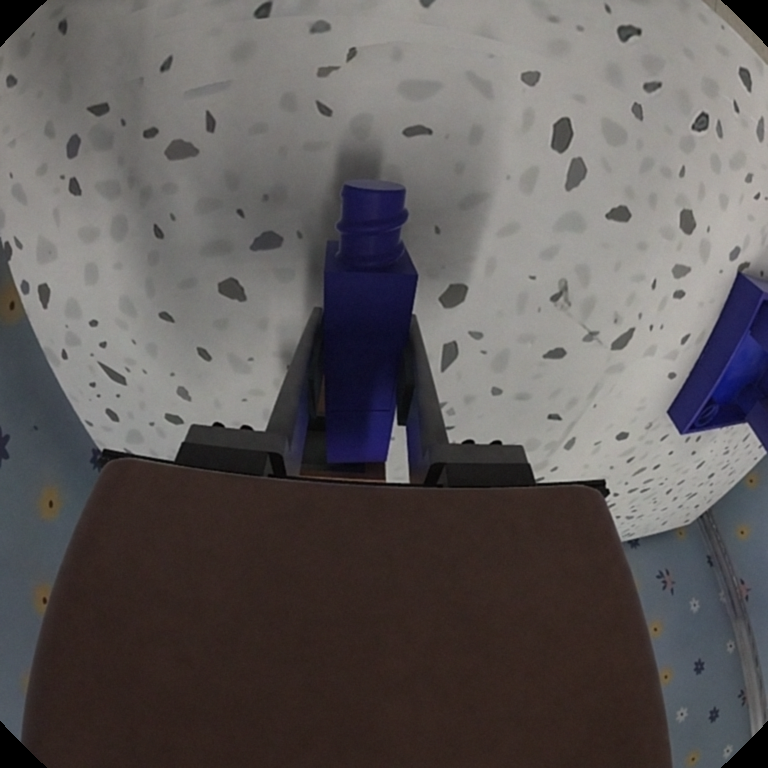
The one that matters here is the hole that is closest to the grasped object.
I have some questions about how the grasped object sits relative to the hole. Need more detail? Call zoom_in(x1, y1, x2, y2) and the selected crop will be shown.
zoom_in(210, 270, 490, 550)
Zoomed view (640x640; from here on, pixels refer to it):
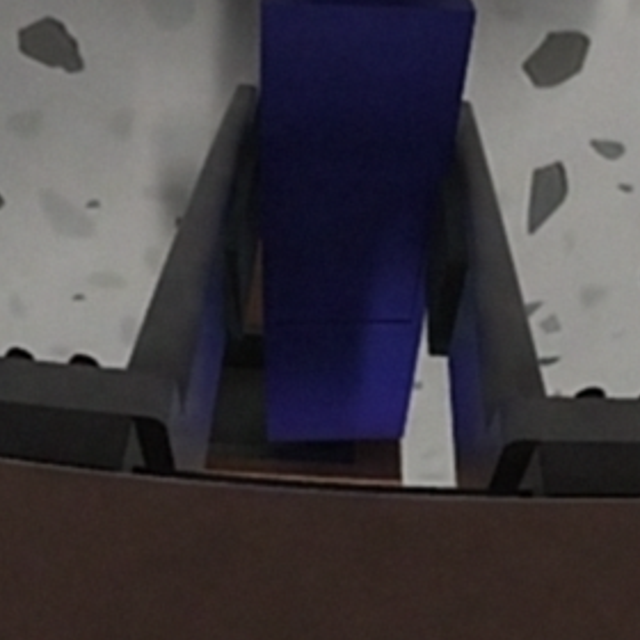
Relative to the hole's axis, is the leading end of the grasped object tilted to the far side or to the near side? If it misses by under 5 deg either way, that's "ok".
ok
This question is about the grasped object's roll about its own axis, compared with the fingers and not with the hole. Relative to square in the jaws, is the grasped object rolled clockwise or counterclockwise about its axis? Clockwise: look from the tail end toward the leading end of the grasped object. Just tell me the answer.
Counterclockwise
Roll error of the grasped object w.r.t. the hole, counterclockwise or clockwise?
Counterclockwise
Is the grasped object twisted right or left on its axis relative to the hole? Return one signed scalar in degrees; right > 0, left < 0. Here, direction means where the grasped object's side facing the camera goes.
5.1
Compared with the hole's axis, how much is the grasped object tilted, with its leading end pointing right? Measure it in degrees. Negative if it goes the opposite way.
-0.2
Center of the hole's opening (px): (269, 388)
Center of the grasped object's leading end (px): (332, 386)
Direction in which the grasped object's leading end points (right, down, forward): [-0.10, 0.74, 0.67]
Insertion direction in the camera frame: [-0.09, 0.74, 0.67]
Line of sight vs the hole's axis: 38.5 deg
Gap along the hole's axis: 1.9 mm
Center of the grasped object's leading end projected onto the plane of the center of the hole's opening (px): (331, 392)
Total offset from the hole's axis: 14.4 mm
